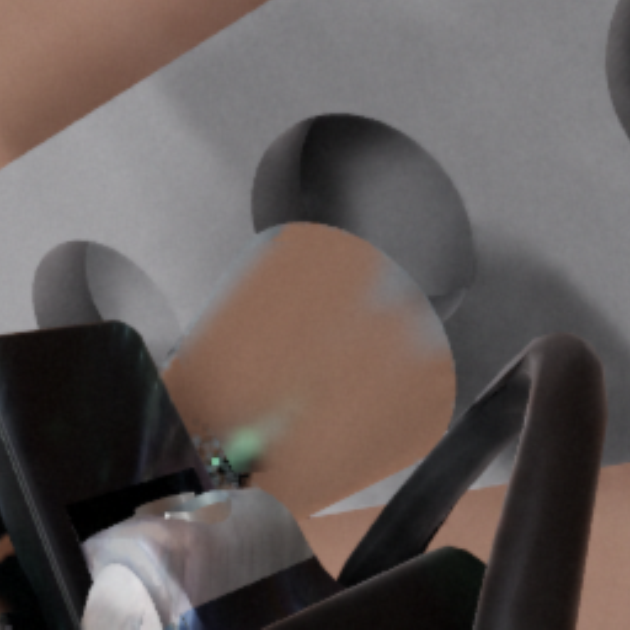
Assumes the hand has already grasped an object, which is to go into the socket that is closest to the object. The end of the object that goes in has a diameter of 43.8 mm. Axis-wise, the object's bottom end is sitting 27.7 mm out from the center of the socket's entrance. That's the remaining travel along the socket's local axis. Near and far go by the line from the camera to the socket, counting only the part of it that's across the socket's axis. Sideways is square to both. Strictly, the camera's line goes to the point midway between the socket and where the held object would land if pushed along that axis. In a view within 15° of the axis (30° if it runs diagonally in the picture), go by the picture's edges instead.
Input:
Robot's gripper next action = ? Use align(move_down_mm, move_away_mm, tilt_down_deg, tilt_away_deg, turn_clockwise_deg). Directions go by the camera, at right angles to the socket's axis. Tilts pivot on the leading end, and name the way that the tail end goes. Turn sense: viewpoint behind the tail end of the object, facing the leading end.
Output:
align(-11.4, 0.5, 3, 0, 0)
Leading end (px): (329, 350)
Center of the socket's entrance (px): (355, 231)
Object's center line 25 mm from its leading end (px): (239, 430)
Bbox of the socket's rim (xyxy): [251, 114, 473, 341]
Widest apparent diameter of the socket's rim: 248 px
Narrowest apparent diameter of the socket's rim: 198 px
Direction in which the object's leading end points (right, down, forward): [0.54, -0.29, 0.79]
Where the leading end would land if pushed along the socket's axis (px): (400, 275)
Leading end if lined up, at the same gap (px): (279, 299)
